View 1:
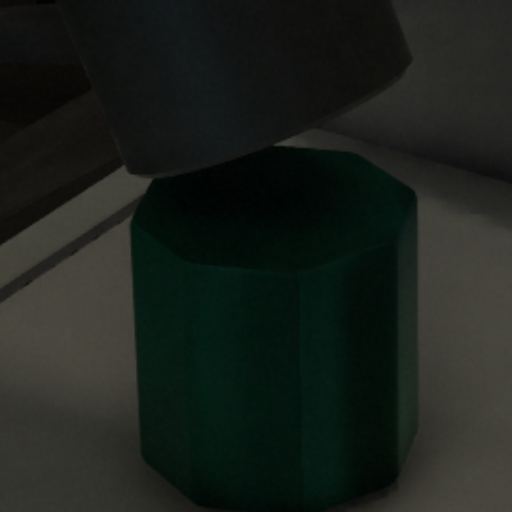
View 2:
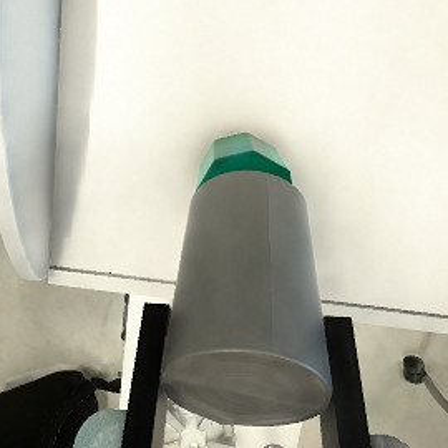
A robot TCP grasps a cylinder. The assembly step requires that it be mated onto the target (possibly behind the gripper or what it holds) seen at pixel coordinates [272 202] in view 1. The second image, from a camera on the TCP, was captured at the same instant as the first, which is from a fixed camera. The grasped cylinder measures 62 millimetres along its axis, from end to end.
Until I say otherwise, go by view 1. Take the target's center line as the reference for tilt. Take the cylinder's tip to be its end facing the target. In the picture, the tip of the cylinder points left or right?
right

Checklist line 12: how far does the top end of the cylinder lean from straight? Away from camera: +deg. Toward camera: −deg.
16.4°

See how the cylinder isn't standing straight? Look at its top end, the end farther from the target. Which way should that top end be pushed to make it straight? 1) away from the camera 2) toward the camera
2
